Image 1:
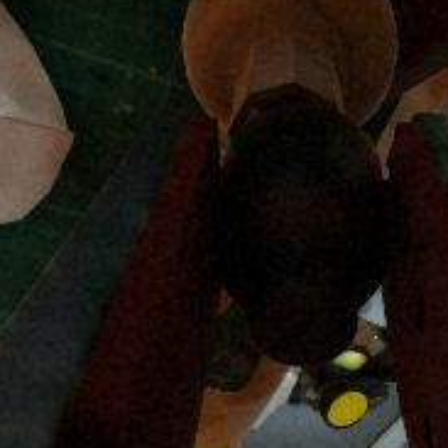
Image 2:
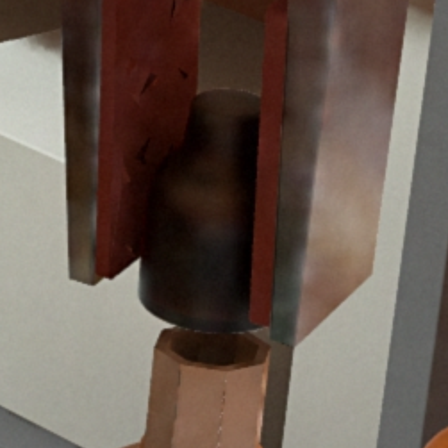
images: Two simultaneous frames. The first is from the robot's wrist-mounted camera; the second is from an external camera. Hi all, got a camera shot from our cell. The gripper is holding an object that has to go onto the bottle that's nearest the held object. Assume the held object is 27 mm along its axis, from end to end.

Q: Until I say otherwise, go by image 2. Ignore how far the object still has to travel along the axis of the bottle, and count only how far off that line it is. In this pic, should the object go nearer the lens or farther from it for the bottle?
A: Nearer
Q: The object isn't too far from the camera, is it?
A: Yes, it is.
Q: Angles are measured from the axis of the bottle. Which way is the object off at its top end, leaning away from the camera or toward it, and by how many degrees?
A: Toward the camera, 3.0°
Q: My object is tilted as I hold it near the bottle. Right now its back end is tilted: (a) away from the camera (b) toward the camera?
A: b
